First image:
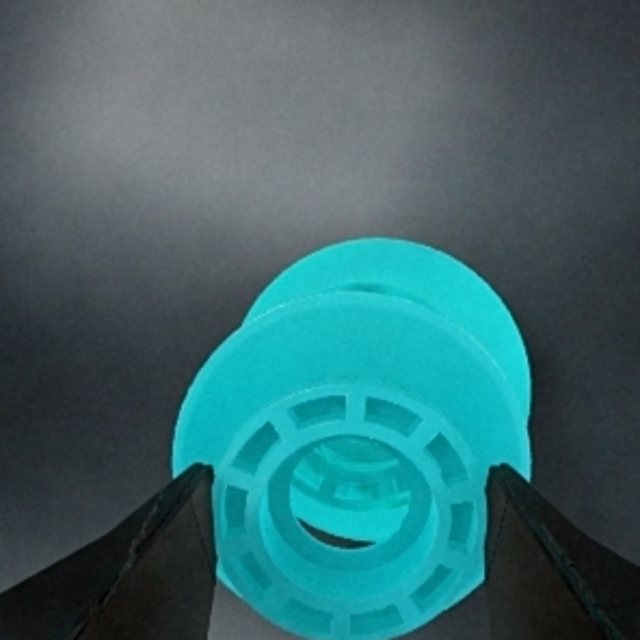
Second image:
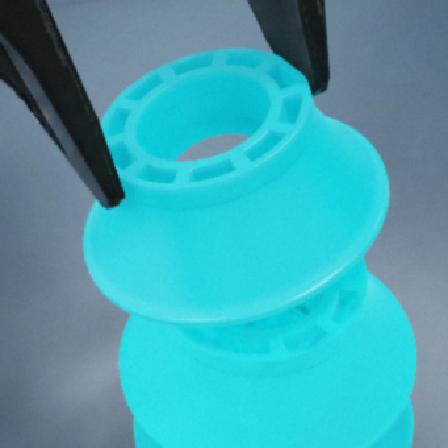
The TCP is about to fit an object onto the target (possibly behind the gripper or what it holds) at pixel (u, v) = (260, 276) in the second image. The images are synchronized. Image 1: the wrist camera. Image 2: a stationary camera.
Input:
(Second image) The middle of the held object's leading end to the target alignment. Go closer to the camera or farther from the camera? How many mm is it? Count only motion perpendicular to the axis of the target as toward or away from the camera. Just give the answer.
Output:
11.3 mm closer
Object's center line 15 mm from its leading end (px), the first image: [349, 498]
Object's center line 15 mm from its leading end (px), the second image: [215, 156]
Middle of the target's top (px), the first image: [362, 398]
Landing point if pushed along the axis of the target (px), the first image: [356, 465]
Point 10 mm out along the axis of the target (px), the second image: [258, 243]
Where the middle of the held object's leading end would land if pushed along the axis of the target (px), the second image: [235, 236]
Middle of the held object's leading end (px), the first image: [351, 470]

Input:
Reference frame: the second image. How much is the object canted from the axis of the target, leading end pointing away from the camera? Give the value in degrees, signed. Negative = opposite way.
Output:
-5.8

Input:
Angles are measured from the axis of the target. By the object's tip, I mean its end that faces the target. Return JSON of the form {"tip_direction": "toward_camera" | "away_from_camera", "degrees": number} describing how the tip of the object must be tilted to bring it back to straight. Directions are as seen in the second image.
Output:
{"tip_direction": "away_from_camera", "degrees": 5.8}
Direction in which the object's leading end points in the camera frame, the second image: [0.29, 0.73, 0.62]
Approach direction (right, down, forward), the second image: [0.11, 0.68, 0.72]
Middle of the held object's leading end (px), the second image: [233, 212]
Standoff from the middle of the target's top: 7.2 mm

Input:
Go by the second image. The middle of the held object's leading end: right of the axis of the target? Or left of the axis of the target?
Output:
Left

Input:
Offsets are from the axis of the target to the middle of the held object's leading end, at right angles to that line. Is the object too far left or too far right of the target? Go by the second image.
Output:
left
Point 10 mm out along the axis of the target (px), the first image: [355, 401]

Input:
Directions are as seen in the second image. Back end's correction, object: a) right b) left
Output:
a

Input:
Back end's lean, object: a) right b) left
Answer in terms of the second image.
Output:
b

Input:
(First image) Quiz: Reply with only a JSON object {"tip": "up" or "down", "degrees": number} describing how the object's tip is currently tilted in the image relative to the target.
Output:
{"tip": "up", "degrees": 9.9}

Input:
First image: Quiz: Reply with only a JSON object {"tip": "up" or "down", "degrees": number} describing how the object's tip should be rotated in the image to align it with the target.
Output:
{"tip": "down", "degrees": 9.9}
